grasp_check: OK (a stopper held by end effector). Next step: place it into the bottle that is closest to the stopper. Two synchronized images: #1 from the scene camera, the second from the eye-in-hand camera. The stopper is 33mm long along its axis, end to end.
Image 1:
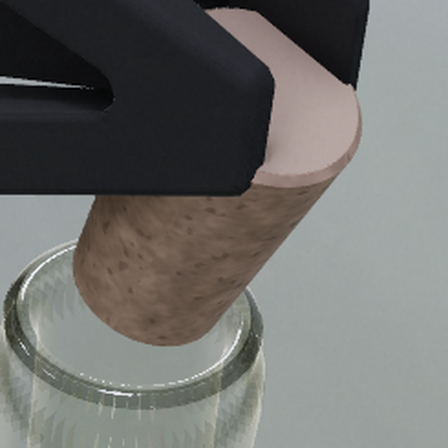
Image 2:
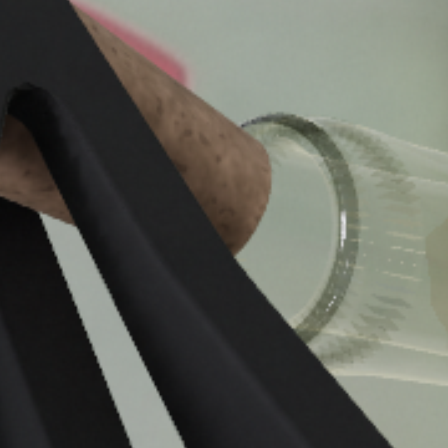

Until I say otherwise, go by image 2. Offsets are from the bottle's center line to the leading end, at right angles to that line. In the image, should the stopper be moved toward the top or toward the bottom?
Bottom
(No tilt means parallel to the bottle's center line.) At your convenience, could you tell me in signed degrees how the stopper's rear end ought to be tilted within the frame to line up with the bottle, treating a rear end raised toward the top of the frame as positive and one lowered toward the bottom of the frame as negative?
-16°
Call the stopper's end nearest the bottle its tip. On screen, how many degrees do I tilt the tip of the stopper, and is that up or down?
16°, up
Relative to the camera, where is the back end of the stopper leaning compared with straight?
Away from the camera
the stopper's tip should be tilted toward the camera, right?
no
